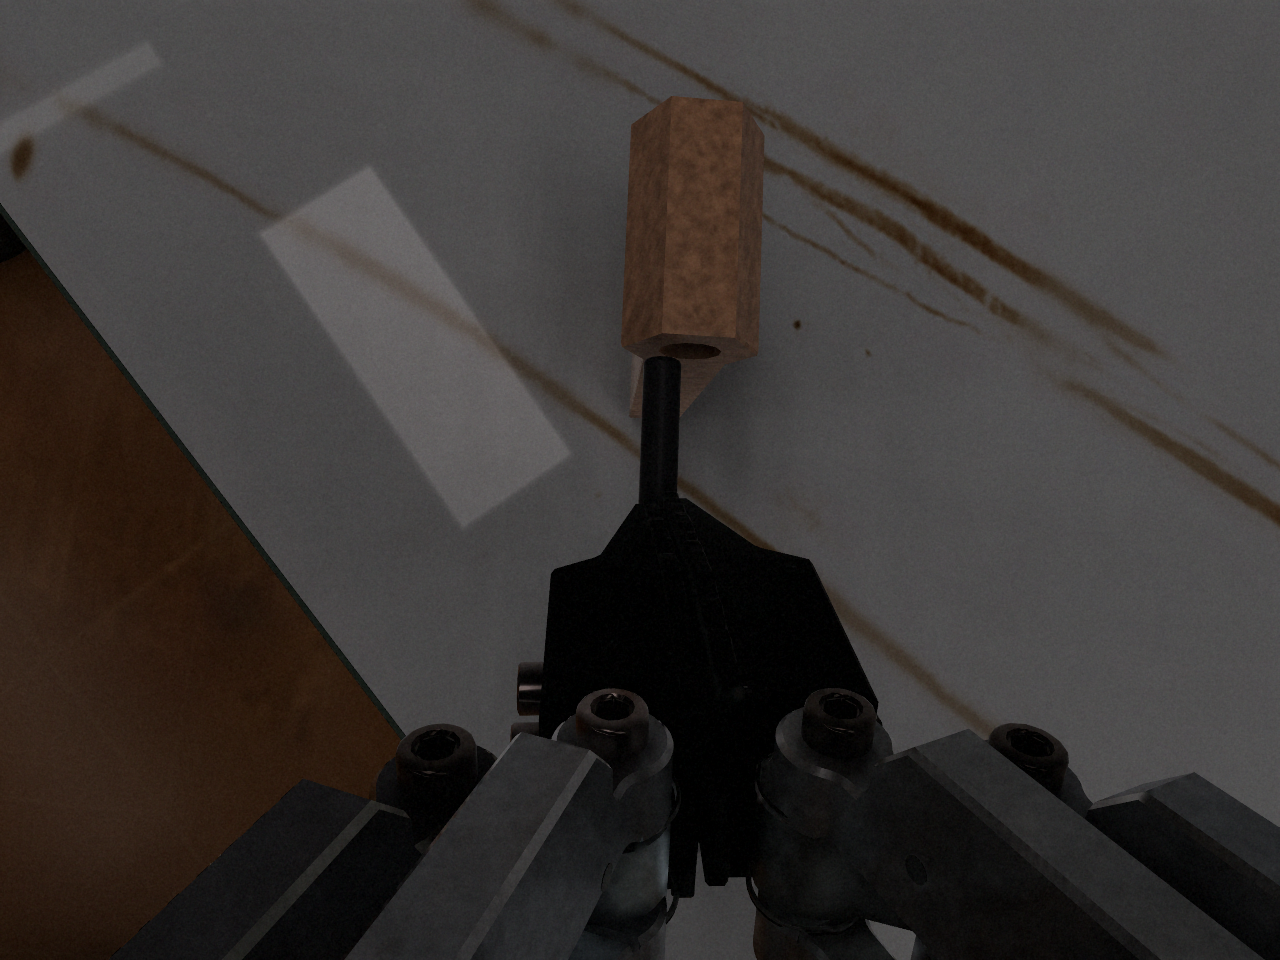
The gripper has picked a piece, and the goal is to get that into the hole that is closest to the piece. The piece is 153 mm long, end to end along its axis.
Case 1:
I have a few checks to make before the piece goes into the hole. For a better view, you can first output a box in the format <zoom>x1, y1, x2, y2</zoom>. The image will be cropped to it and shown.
<zoom>560, 310, 770, 520</zoom>
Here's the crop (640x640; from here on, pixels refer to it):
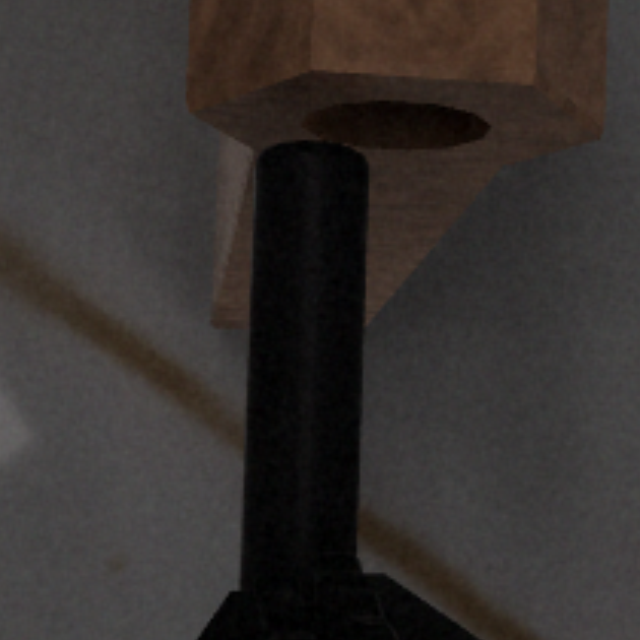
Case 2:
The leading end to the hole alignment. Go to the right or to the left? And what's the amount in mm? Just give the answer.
Right, 4.2 mm
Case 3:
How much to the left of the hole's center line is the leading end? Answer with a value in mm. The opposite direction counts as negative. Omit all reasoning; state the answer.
4.2
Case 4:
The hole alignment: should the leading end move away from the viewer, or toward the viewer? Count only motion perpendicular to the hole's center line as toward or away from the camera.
Away
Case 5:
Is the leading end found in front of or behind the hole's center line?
In front
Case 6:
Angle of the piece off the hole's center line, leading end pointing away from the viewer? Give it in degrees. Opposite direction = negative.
-1
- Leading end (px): (312, 150)
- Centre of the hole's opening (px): (396, 126)
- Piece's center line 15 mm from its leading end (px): (301, 449)
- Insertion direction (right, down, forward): [0.04, -0.99, 0.11]
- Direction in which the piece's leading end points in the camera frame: [0.04, -0.99, 0.10]
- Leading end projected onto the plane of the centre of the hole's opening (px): (314, 107)
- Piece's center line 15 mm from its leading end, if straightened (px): (300, 449)
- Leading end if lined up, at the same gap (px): (394, 168)
